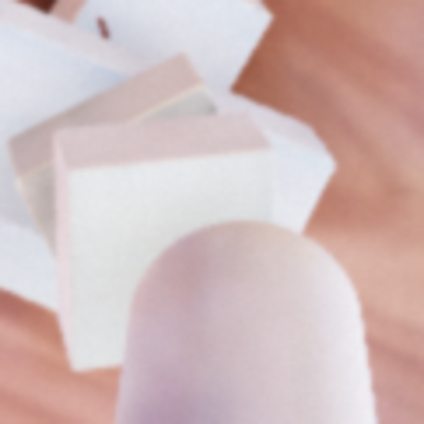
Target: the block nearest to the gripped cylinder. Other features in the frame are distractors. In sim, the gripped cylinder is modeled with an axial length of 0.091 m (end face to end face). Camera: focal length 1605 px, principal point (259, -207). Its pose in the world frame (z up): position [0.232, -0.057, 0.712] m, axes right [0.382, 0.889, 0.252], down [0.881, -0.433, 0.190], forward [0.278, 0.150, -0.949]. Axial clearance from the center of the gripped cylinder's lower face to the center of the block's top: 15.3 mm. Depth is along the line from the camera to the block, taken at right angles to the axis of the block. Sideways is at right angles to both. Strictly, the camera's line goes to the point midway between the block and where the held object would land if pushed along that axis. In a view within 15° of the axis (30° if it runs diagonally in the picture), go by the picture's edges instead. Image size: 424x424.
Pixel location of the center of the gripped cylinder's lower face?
(245, 325)
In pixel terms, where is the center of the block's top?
(174, 260)
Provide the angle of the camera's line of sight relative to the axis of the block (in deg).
29.6
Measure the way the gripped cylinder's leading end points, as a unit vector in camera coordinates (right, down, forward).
[0.00, -0.21, 0.98]
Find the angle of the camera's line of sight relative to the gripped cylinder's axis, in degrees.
30.3
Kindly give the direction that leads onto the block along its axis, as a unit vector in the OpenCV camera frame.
[-0.25, -0.19, 0.95]
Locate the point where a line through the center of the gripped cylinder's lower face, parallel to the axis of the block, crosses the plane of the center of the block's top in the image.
(218, 269)
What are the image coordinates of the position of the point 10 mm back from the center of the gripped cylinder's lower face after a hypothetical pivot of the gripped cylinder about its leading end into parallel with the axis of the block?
(264, 365)
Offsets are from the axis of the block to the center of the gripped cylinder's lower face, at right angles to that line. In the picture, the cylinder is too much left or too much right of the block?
Too much right
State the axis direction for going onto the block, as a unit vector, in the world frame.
[0.00, 0.00, -1.00]
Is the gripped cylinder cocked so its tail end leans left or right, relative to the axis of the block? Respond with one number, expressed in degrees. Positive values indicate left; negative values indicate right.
14.0
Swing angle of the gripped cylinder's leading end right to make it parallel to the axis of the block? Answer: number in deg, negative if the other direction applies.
-14.0
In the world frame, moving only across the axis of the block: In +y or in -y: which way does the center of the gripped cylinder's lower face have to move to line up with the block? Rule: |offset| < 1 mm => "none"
-y
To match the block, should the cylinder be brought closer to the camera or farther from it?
Closer
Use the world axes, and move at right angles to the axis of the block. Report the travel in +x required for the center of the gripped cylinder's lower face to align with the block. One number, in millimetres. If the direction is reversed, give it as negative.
-4.4
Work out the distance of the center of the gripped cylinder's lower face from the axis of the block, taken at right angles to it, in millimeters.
6.5
